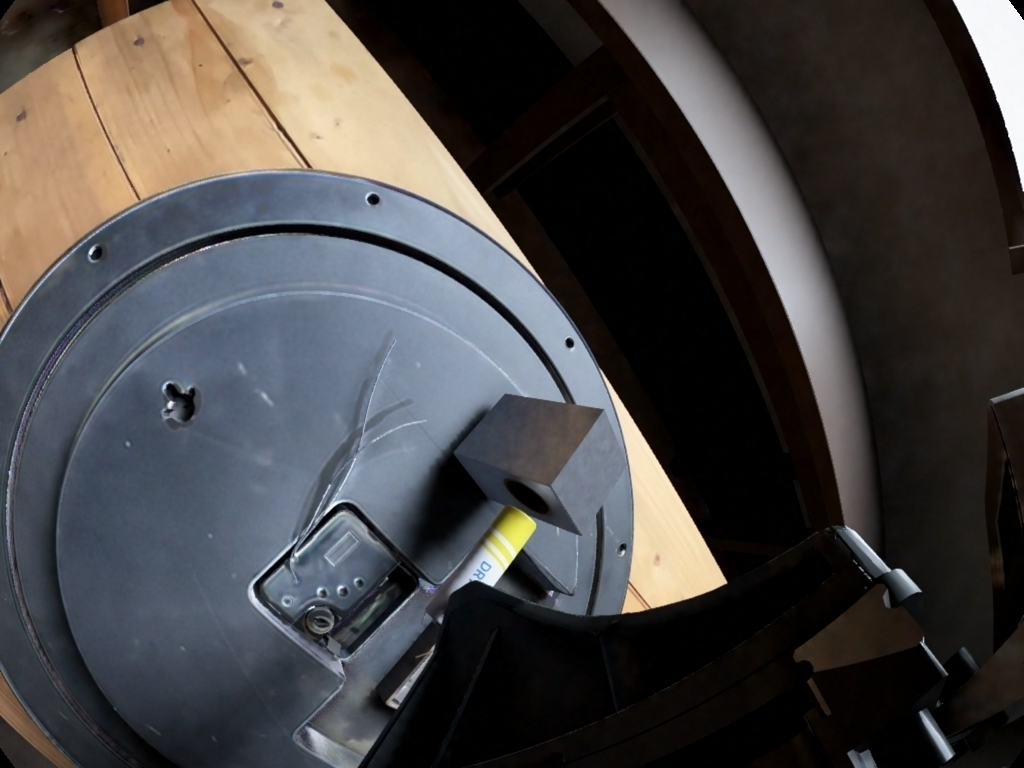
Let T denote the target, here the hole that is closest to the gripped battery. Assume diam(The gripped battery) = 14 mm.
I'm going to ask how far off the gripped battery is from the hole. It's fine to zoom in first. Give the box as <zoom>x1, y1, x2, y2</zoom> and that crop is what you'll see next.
<zoom>410, 430, 560, 580</zoom>
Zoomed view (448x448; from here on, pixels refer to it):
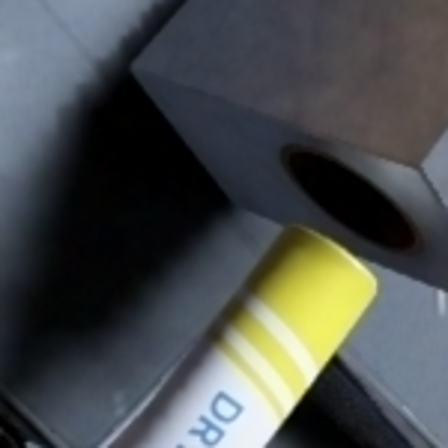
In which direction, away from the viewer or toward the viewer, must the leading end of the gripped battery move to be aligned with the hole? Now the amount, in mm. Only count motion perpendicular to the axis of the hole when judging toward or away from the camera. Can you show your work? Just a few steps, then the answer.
Leading end at (334, 254), hole at (350, 201)
Gap along the axis ≈ 7.8 mm
Pushed straight in, it lands at (369, 206)
Its miss has a component of 7.4 px toward the viewer
Scale that way ≈ 2.46 px/mm
Offset = 7.4 / 2.46 = 3.0 mm
Answer: Away, 3.0 mm
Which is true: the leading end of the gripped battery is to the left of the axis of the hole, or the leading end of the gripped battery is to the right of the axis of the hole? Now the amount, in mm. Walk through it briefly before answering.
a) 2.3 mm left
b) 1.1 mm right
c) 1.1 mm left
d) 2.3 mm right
Leading end at (334, 254), hole at (350, 201)
Gap along the axis ≈ 7.8 mm
Pushed straight in, it lands at (369, 206)
Its miss has a component of 17.9 px to the right
Scale that way ≈ 7.89 px/mm
Offset = 17.9 / 7.89 = 2.3 mm
Answer: d
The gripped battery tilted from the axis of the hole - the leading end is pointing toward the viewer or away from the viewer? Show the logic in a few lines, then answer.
If it were straight, the gripped battery would be seen about 74° from end-on
It's seen about 77° from end-on
Its tail end leans 77 - 74 = 3° away from the viewer, so its leading end points toward the viewer
Answer: Toward
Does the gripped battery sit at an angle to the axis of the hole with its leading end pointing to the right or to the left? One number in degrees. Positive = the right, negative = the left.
-1
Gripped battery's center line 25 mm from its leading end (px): (212, 415)
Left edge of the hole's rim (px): (289, 156)
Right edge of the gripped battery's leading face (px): (380, 286)
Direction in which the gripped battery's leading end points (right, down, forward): [0.58, -0.69, 0.43]
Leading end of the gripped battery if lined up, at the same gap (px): (315, 248)
